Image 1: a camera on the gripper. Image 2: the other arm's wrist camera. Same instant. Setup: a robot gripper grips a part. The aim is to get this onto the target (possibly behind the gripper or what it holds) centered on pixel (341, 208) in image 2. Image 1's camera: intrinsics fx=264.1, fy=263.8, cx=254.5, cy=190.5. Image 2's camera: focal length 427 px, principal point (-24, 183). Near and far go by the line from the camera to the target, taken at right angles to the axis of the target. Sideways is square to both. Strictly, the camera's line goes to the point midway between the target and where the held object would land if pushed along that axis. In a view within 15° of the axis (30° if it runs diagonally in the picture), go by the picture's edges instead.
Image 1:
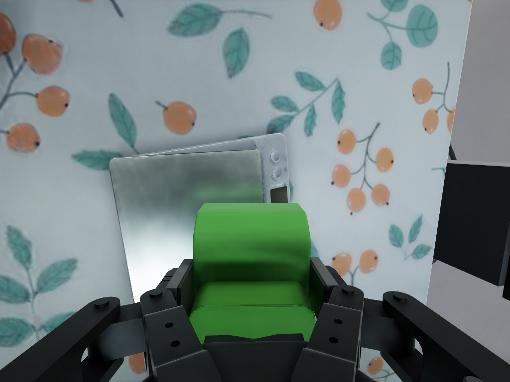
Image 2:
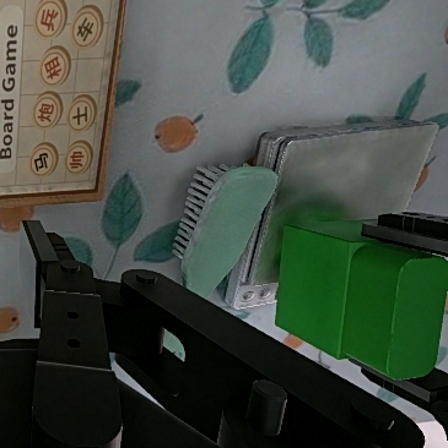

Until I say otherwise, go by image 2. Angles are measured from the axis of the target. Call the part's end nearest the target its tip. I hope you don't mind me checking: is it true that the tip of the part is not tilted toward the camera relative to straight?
Yes

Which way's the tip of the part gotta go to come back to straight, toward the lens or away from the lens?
Toward

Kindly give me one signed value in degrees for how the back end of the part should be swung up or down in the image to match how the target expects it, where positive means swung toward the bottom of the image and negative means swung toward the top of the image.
+12.4°

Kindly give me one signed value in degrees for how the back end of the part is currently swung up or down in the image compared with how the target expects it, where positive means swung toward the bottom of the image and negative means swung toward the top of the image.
-12.4°

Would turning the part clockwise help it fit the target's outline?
No.

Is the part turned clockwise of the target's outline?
Yes.

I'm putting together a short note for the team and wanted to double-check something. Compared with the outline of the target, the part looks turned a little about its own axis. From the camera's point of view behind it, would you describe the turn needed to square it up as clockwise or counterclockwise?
Counterclockwise

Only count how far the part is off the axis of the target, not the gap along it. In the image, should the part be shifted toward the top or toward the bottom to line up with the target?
Toward the top
